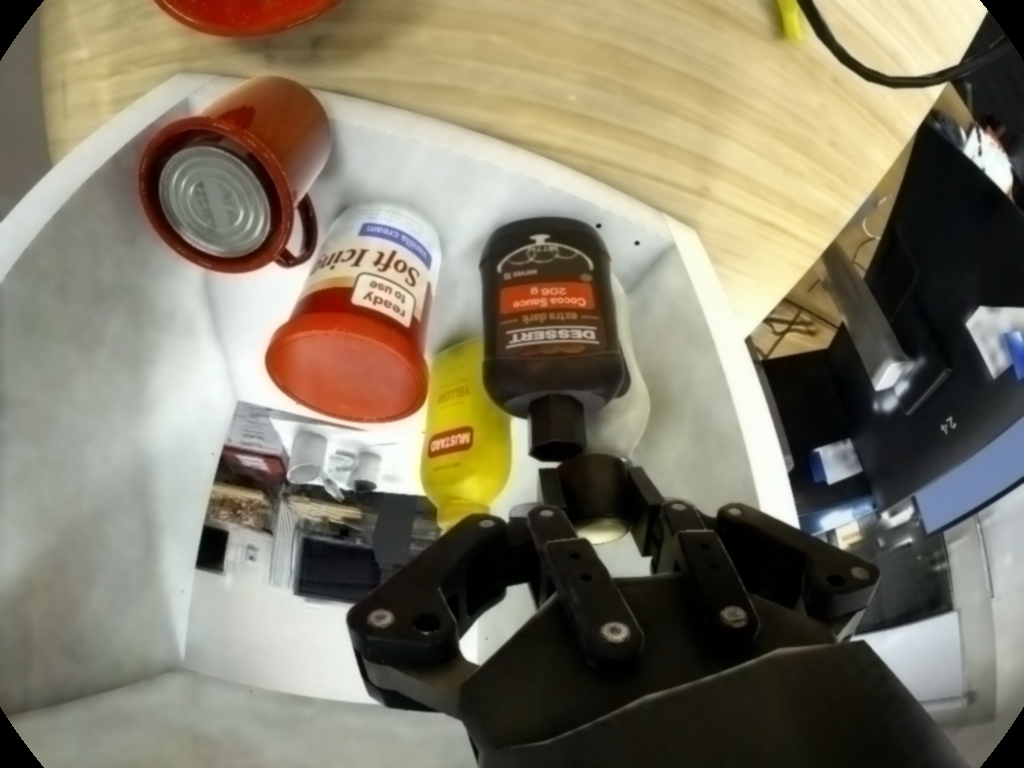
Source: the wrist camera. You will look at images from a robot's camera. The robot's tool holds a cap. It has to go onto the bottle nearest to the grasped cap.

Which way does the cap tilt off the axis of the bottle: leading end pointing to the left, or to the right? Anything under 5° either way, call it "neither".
neither

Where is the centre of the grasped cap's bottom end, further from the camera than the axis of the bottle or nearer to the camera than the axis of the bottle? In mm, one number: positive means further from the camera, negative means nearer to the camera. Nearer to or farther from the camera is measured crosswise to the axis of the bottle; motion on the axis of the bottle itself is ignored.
-5

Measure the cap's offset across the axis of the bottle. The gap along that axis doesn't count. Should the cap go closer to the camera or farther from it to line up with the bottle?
Farther

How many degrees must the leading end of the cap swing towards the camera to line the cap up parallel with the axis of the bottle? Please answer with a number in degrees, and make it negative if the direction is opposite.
+12.8
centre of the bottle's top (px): (557, 451)
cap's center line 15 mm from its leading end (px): (593, 506)
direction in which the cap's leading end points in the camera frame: [0.00, -0.70, 0.72]
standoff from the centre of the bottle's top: 14 mm
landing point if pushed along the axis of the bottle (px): (587, 445)
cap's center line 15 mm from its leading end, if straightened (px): (592, 509)
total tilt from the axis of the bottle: 12.9°
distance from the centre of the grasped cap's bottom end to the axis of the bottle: 14 mm
